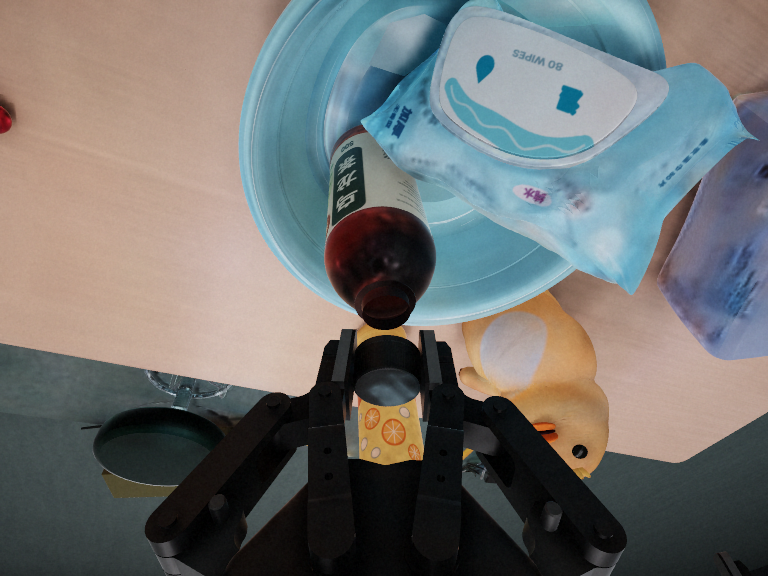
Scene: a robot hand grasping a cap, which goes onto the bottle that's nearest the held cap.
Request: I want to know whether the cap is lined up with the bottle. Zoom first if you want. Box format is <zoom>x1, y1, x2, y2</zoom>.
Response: <zoom>280, 240, 470, 430</zoom>
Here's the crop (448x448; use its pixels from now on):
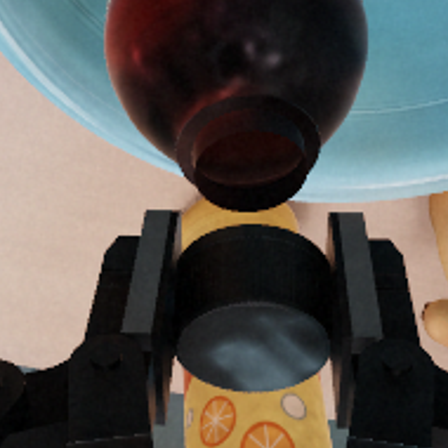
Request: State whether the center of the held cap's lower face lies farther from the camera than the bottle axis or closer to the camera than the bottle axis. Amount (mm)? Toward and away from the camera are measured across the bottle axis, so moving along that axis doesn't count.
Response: farther, 1 mm
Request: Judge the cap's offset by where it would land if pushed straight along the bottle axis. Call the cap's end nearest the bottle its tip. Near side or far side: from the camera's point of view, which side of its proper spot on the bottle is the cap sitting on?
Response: Far side
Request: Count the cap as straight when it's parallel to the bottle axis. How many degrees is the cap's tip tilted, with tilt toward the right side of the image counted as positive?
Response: 5°
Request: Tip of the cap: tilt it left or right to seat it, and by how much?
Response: Left by 5°
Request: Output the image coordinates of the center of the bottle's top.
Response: [248, 151]
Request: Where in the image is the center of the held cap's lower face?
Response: [253, 275]
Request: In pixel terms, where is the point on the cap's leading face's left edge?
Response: [175, 278]
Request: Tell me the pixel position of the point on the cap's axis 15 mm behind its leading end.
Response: [252, 339]
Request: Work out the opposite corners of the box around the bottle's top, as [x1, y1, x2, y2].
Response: [175, 95, 320, 201]
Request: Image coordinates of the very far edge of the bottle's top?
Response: [254, 201]
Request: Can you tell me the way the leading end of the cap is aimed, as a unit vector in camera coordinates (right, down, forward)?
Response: [0.02, -0.67, 0.75]
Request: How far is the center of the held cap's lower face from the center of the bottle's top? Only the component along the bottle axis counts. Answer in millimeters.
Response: 34 mm
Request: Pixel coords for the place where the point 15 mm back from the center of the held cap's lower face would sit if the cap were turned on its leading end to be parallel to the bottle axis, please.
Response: [260, 338]
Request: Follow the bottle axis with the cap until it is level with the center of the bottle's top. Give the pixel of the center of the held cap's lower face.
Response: [240, 157]
